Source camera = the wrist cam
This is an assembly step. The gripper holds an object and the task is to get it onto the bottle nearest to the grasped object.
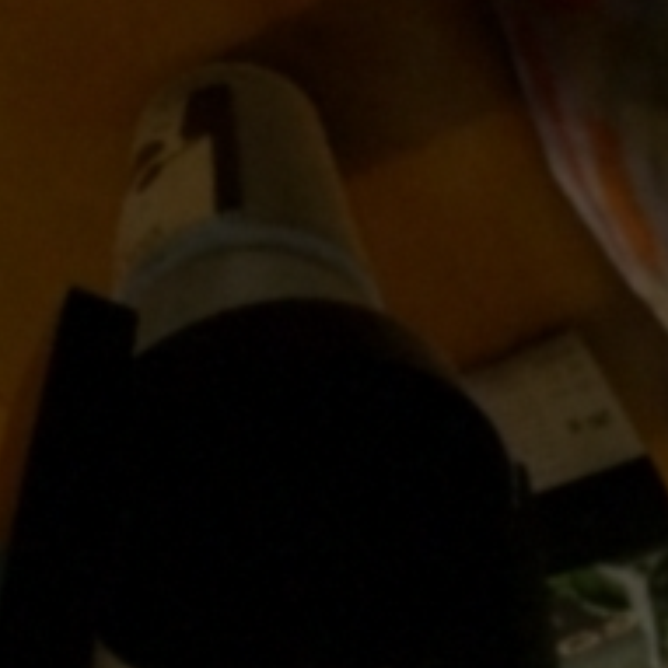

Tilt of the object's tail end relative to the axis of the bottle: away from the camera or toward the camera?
toward
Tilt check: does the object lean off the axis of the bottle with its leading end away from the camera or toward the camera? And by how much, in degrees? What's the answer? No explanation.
9° away
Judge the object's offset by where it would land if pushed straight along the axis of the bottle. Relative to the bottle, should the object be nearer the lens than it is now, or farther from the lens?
Farther
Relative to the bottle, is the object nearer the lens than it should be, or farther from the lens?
Nearer
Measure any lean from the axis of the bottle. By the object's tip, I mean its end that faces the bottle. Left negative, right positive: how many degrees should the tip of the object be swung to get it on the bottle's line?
7°
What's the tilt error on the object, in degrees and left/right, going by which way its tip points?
7° left
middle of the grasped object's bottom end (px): (279, 487)
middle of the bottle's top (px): (248, 356)
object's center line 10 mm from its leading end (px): (300, 550)
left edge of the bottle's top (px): (108, 373)
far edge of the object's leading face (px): (297, 619)
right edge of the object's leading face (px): (472, 446)
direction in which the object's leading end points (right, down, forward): [-0.25, -0.56, 0.79]
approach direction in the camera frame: [-0.14, -0.70, 0.70]
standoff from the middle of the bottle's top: 35.0 mm
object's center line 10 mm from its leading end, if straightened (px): (289, 562)
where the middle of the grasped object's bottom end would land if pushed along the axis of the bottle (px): (254, 297)
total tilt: 12°
